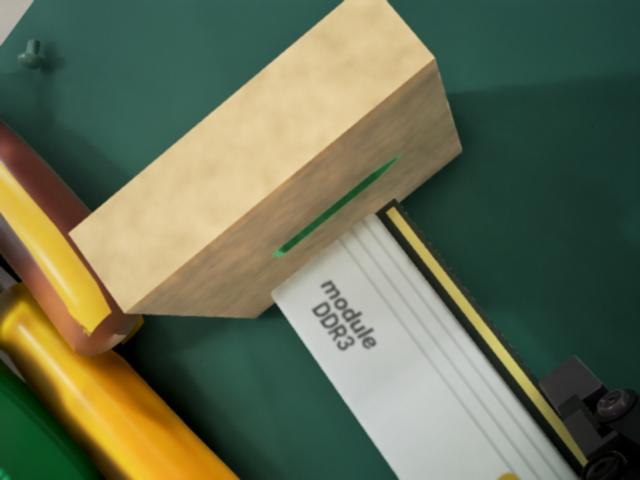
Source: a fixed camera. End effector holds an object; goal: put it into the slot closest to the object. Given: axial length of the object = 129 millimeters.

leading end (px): (333, 246)
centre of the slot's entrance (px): (338, 205)
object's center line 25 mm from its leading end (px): (408, 348)
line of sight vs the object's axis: 72.4°
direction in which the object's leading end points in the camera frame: [-0.56, -0.76, 0.32]
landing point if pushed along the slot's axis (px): (307, 213)
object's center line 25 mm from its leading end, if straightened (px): (411, 348)

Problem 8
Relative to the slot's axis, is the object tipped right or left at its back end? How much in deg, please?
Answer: 1.1° left

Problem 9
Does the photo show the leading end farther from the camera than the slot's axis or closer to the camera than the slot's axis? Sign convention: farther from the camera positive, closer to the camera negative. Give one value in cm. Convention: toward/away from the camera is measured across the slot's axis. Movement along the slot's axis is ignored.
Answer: -1.20

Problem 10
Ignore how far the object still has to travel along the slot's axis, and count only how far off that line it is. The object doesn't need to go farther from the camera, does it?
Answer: Yes, it does.

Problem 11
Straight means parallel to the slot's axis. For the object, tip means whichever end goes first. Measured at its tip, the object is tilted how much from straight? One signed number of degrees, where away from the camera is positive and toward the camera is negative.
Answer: +6.7°

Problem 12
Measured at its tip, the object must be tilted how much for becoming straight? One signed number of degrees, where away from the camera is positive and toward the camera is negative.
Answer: -6.7°
